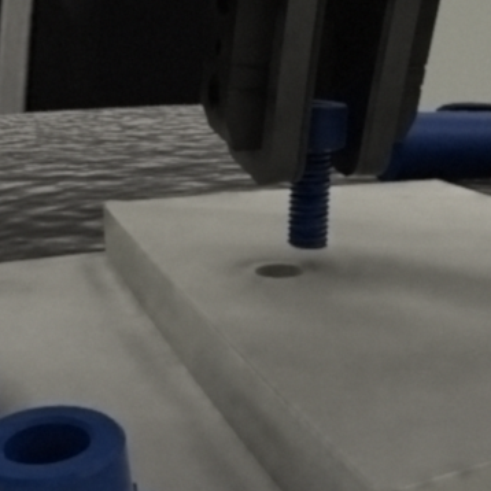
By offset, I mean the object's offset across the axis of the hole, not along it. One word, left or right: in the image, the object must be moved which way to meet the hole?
left

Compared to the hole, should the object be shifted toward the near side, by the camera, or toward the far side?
Toward the near side, 5.3 mm.
